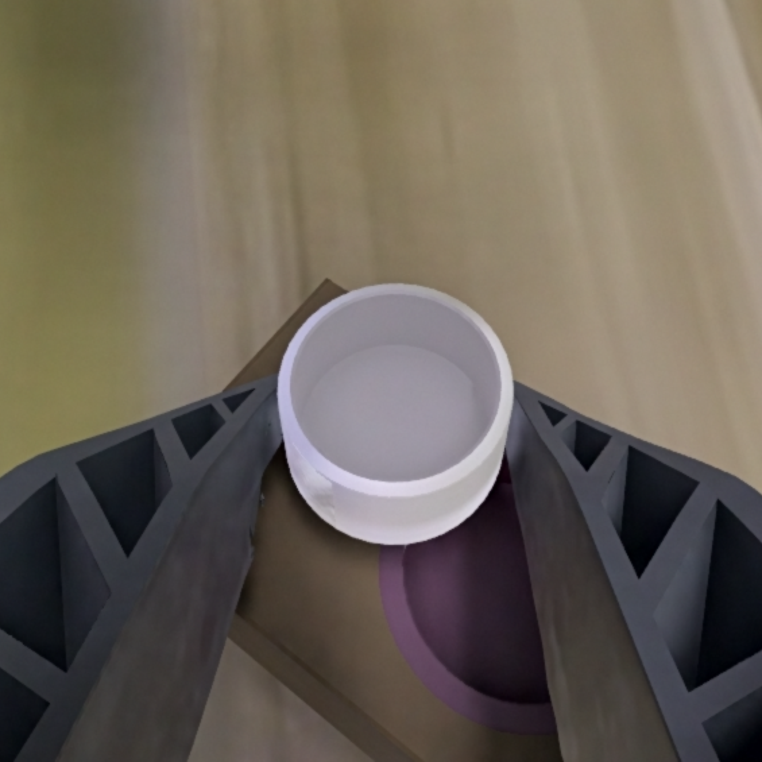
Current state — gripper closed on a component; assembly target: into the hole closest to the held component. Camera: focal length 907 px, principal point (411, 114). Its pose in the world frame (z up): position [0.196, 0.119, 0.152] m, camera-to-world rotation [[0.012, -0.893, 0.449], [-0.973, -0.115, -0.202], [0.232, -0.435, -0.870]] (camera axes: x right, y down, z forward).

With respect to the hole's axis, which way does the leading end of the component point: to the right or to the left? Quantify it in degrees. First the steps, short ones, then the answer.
Leading end at (395, 435)
10 mm back along its center line: (395, 396)
If it were straight, that would be at (400, 397)
The difference has a component of 4.8 px to the left
At about 8.36 px/mm, that's 4.8 / 8.36 = 0.6 mm
Its rear end leans asin(0.6 / 10) = 3° that way, so its leading end points to the right
Final answer: 3 degrees right

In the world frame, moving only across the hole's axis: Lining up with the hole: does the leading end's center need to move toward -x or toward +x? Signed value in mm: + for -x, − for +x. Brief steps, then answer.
Move to the right ≈ 19.4 mm, along [-0.29, -0.92, 0.25]
Move away from the viewer ≈ -6.1 mm, along [0.90, -0.35, -0.25]
x: 19.4 × -0.29 + -6.1 × 0.9 = -11.1 mm
Final answer: 11.1

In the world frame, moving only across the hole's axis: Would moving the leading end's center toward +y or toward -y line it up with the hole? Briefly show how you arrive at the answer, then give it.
Move to the right ≈ 19.4 mm, along [-0.29, -0.92, 0.25]
Move away from the viewer ≈ -6.1 mm, along [0.90, -0.35, -0.25]
y: 19.4 × -0.92 + -6.1 × -0.35 = -15.7 mm
Final answer: -y

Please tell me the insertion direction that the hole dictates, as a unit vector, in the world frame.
[-0.32, -0.15, -0.94]

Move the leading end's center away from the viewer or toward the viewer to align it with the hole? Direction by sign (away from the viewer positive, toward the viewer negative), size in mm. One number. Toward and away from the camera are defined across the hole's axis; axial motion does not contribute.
-6.1

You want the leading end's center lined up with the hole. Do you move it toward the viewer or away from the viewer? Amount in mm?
6.1 mm toward

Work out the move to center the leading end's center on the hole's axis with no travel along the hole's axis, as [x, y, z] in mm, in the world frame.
[-11.2, -15.8, 6.3]

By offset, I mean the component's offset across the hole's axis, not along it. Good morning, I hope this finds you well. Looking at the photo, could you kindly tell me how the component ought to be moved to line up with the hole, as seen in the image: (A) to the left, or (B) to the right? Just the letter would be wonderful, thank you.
B

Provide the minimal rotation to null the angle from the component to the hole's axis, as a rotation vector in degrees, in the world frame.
[3, -1, -1]

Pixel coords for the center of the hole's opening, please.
(517, 569)

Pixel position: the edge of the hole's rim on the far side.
(540, 462)

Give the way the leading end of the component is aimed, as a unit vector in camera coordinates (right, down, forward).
[-0.02, 0.72, 0.70]

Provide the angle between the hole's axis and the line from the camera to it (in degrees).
21

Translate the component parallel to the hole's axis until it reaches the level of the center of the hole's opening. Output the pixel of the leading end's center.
(389, 476)

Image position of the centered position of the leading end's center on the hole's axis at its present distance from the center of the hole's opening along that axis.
(533, 533)

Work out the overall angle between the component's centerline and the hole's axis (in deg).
3
